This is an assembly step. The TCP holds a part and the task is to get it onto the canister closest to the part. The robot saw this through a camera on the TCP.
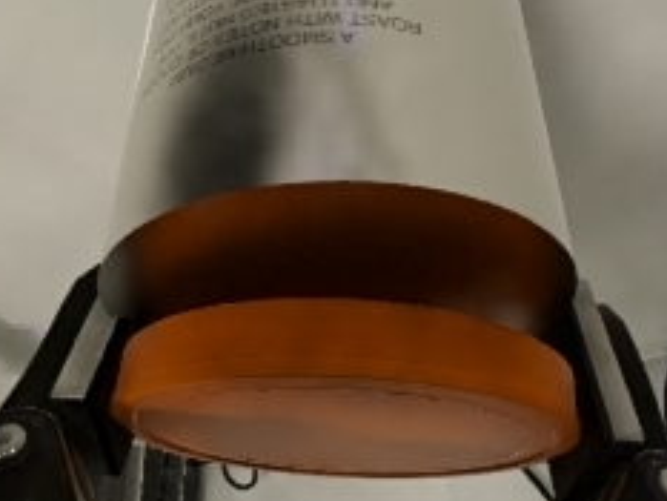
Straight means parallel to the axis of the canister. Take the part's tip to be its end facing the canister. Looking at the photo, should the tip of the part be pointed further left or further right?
It should be pointed further left.

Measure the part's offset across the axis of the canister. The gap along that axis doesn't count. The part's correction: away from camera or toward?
Toward the camera.

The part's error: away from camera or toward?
Away from the camera.

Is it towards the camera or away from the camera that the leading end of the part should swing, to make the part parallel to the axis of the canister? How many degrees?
0 degrees
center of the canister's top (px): (342, 315)
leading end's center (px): (349, 387)
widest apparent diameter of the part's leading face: 449 px
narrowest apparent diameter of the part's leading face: 135 px
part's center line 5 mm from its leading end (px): (347, 415)
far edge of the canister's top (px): (343, 383)
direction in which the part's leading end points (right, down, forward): [0.04, -0.89, 0.46]
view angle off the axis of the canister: 67 degrees
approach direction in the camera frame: [-0.03, -0.89, 0.46]
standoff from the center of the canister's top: 7 mm
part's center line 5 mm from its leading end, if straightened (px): (349, 415)
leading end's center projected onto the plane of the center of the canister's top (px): (348, 350)
